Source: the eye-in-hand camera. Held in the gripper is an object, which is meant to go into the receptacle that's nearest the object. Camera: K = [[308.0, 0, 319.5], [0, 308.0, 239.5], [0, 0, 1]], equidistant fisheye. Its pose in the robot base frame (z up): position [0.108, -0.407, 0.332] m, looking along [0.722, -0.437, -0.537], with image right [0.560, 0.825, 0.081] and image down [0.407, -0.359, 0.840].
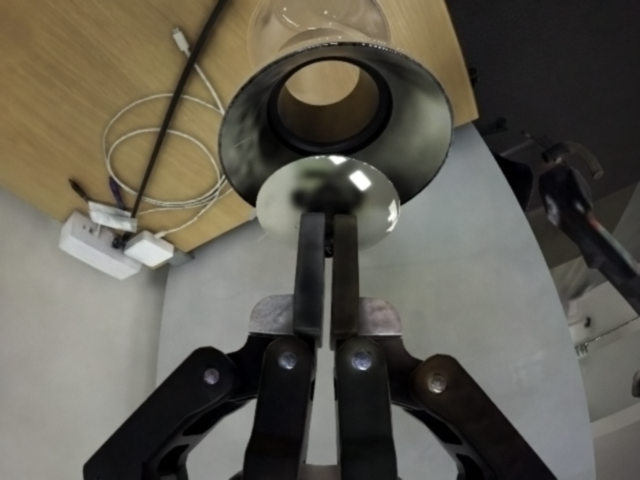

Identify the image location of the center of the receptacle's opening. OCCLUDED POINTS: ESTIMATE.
[341, 155]
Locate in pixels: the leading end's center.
[328, 201]
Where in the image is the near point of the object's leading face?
[319, 151]
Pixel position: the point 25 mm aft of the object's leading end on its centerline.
[328, 256]
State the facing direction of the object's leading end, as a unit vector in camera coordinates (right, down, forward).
[0.02, -0.78, 0.63]
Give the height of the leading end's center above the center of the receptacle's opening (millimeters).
5.8 mm
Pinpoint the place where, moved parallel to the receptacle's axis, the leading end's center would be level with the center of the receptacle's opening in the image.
[326, 189]
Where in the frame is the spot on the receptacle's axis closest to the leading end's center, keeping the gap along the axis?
[343, 166]
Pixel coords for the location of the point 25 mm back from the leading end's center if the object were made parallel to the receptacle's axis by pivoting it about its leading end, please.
[335, 260]
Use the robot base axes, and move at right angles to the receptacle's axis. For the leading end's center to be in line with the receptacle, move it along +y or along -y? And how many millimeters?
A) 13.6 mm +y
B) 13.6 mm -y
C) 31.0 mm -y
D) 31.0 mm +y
A
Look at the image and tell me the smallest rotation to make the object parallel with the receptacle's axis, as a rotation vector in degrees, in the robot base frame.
[-1, 9, 0]
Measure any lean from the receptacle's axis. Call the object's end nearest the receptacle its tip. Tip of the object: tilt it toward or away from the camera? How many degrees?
Toward, 7°
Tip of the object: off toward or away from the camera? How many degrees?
Away, 7°
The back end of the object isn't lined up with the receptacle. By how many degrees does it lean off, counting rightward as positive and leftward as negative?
-5°
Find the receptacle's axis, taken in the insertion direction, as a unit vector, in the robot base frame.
[0.00, 0.00, -1.00]
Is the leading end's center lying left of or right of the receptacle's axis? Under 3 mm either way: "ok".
Left
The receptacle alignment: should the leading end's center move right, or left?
Right
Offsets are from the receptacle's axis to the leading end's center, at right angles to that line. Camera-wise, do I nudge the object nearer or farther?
nearer
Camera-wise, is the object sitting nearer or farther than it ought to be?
farther
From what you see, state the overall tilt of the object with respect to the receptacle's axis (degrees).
9°
